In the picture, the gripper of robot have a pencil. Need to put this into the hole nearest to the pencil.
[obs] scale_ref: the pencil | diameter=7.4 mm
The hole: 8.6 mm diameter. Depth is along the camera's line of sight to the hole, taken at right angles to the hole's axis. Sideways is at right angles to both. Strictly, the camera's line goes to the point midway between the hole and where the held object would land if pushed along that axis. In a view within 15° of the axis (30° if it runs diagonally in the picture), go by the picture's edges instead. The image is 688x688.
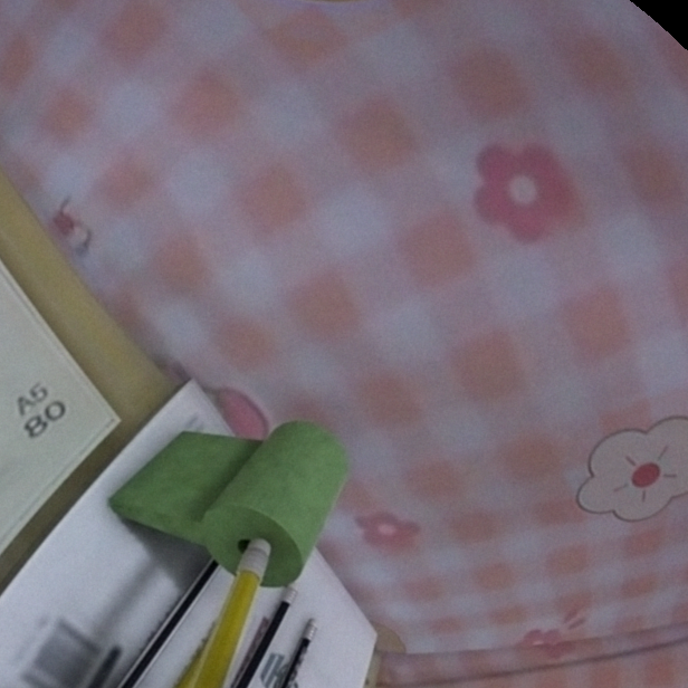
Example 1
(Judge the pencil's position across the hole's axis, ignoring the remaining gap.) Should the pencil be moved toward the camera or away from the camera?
away from the camera
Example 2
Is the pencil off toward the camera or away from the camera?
toward the camera
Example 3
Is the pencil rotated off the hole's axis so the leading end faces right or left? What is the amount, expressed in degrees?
7° left
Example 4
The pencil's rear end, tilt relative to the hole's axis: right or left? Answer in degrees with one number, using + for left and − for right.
-7
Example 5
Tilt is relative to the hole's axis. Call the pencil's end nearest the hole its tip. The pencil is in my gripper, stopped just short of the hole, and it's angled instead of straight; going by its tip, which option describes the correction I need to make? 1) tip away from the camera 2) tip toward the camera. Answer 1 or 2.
2
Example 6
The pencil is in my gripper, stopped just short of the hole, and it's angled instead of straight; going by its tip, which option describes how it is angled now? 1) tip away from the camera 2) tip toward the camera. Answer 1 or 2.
1
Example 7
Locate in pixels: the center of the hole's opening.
(249, 549)
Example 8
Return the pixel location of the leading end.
(260, 545)
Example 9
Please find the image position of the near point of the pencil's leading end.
(264, 538)
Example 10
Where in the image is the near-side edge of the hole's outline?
(254, 542)
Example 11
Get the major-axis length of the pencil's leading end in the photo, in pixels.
22
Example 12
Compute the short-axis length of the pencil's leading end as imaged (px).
16
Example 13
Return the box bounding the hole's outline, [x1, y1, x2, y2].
[237, 539, 262, 559]
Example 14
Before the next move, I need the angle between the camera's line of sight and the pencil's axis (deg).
41
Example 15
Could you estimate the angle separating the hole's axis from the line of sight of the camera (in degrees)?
53
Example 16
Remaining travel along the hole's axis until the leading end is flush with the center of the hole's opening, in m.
0.0012 m
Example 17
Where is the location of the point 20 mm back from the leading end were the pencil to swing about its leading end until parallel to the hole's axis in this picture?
(229, 594)
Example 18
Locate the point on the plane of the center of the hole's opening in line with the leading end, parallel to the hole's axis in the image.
(261, 543)
